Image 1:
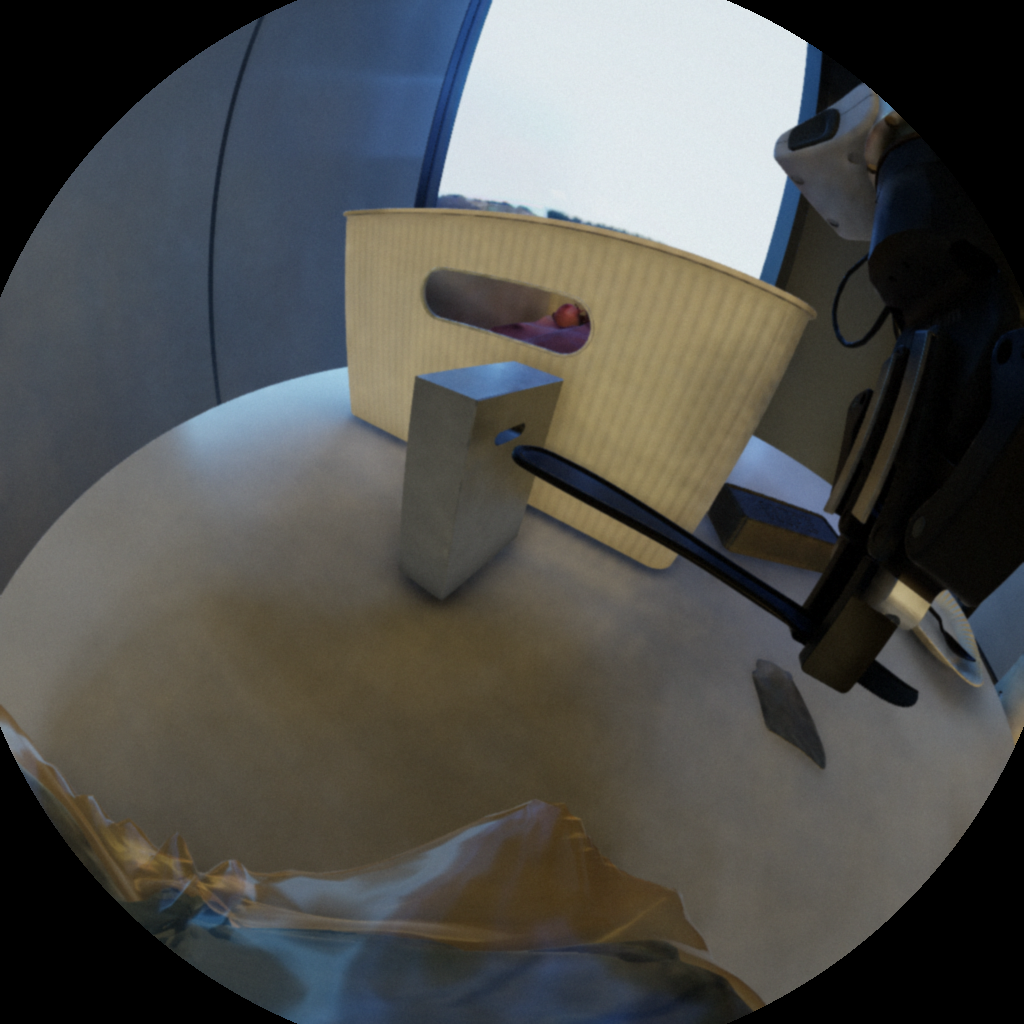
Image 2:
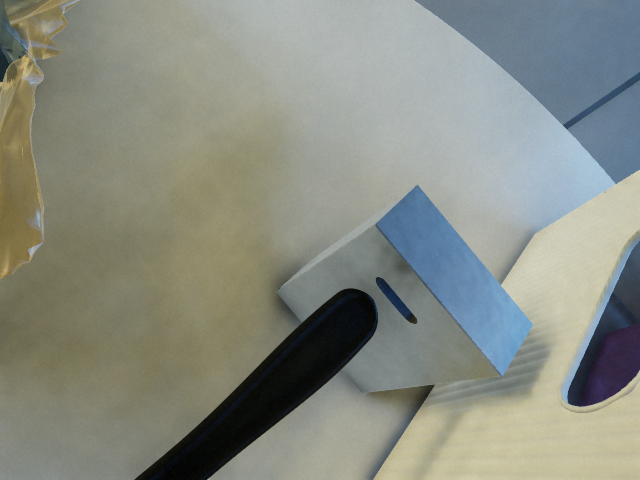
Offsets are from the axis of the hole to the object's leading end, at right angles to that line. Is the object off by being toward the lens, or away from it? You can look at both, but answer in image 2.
Toward the lens, 1 mm.

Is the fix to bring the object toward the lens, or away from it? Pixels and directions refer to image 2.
Away from the lens, 1 mm.

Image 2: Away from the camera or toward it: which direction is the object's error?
Toward the camera.

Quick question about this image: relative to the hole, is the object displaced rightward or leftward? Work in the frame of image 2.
It's displaced leftward.

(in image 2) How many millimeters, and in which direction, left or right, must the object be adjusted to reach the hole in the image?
7 mm, right

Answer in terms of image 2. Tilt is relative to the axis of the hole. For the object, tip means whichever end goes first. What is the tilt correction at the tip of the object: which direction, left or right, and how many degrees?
Left, 4°

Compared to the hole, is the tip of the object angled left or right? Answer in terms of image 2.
Right.

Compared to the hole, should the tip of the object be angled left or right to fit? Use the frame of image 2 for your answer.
Left.
